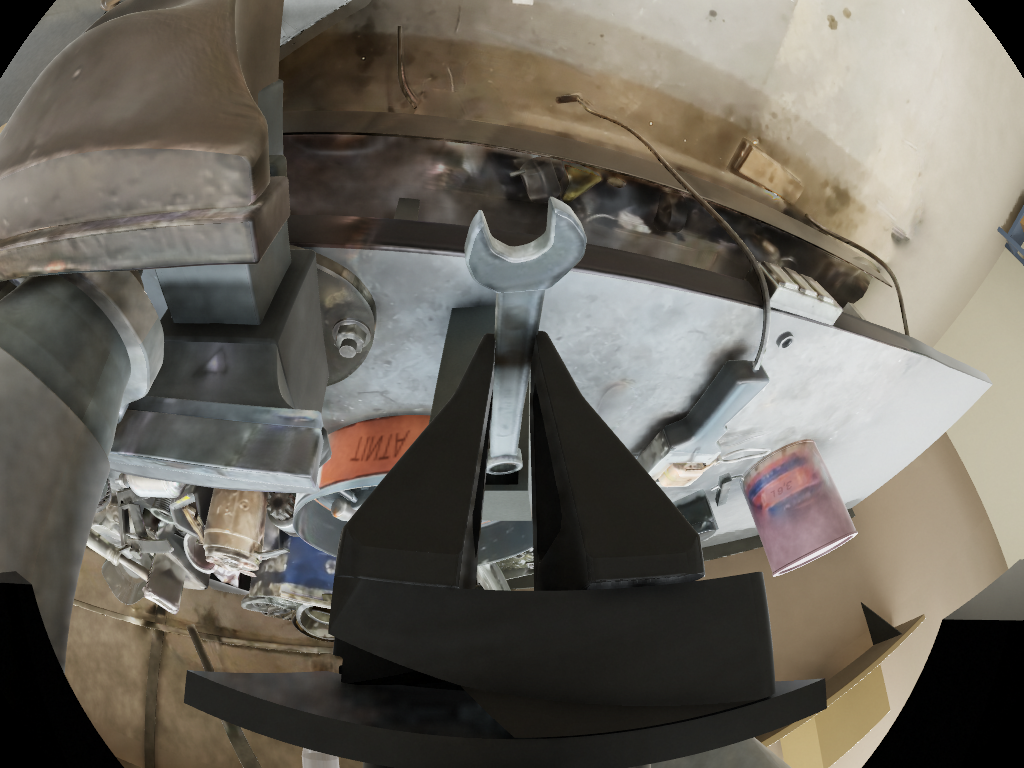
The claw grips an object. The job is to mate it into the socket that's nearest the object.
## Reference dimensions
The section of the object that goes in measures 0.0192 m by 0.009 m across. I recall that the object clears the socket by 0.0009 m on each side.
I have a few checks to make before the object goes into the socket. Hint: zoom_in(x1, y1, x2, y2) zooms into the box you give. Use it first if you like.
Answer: zoom_in(410, 350, 570, 510)
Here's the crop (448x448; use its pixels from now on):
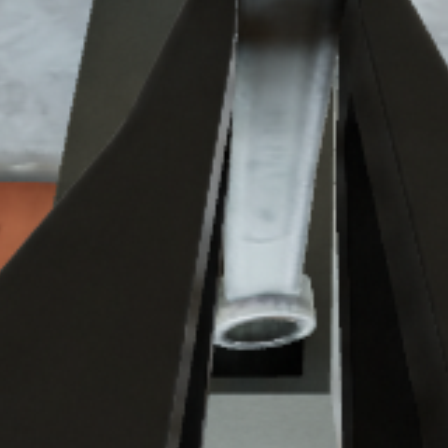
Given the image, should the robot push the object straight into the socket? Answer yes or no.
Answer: No. Tilt the object's tail end 6 deg to the left and 12 deg away from the viewer, pivoting on its leading end. Turn it 9 deg clockwise, as seen from its tail end. Shift the object 2.9 mm to the left and 2.3 mm toward the viewer. Then slide it straight in.
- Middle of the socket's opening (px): (247, 351)
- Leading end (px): (257, 326)
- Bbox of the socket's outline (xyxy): [189, 325, 304, 376]
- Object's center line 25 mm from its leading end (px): (263, 278)
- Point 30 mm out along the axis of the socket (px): (227, 268)
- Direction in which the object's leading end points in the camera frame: [-0.06, 0.50, 0.86]
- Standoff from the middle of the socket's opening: 4.2 mm
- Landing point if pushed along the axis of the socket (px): (259, 337)
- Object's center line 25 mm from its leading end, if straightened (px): (242, 255)
